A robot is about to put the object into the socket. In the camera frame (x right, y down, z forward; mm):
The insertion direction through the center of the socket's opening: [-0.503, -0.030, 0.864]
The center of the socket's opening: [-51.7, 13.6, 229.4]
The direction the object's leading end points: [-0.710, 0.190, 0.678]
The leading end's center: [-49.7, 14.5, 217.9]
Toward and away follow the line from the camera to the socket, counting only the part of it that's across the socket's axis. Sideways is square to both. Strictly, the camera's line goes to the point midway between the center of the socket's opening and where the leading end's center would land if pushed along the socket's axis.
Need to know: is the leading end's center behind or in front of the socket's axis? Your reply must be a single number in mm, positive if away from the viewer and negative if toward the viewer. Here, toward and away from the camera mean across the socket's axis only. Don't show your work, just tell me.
-3.7
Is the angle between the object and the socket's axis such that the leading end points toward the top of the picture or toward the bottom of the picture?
Down
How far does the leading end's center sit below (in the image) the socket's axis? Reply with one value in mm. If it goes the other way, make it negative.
1.8
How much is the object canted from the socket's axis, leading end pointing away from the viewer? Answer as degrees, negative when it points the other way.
-12
